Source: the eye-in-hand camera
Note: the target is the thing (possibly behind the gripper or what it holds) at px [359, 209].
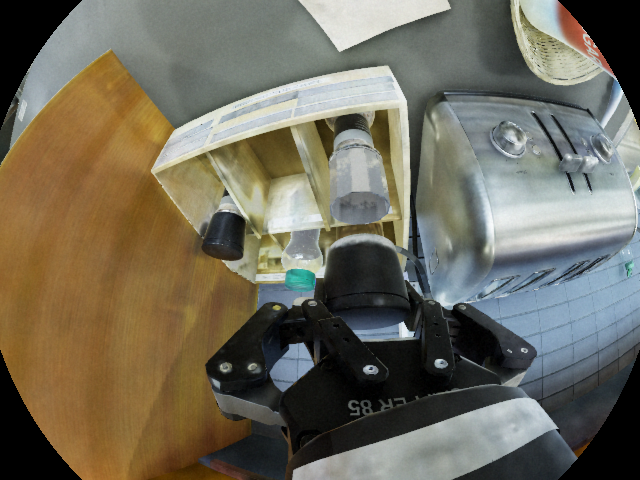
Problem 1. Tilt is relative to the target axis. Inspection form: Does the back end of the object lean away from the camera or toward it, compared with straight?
The back end leans 8° toward the camera.
